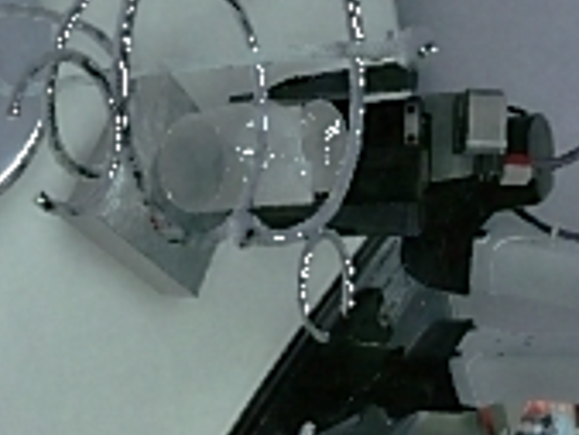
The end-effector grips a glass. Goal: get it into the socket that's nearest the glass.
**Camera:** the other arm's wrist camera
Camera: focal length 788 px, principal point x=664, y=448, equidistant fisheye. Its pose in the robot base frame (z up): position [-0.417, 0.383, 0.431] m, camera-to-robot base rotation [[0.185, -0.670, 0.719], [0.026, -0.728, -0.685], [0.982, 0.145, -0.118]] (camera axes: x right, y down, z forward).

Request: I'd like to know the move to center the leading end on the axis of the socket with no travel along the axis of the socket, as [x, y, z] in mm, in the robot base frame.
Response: [-14.3, -12.7, 0.0]
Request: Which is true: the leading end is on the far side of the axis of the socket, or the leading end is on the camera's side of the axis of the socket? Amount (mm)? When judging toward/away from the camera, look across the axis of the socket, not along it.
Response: Unclear from this view: probably between 3.0 mm to the far side and 18.0 mm to the far side. A closer look or another angle would help.
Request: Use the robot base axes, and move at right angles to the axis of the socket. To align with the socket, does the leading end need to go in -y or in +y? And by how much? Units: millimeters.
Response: Hard to tell from this view: probably between 21.0 mm -y and 10.0 mm -y. I'd look again from closer, or from another side.
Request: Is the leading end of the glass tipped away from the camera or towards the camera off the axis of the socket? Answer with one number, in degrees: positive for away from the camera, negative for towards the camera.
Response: 3
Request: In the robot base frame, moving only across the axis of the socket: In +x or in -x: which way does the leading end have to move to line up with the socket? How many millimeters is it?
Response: Can't tell exactly from this view: probably between 19.0 mm -x and 6.0 mm -x. A closer look or another angle would help.
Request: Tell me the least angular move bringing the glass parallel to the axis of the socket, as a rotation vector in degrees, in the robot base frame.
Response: [5, 1, 0]
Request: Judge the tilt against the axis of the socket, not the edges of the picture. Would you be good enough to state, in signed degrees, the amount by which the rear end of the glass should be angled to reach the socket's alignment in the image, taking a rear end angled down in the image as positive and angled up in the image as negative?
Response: +4°
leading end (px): x=194, y=163
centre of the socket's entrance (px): x=181, y=189
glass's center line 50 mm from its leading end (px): x=247, y=155
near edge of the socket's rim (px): x=144, y=191
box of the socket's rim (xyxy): [144, 136, 215, 243]
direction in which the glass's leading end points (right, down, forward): [-0.98, -0.09, 0.19]
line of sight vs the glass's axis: 45°
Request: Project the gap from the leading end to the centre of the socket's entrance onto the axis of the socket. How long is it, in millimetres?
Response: Can't tell exactly at this size: about 0 to 14 mm. A closer look would help.
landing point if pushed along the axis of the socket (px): x=189, y=163
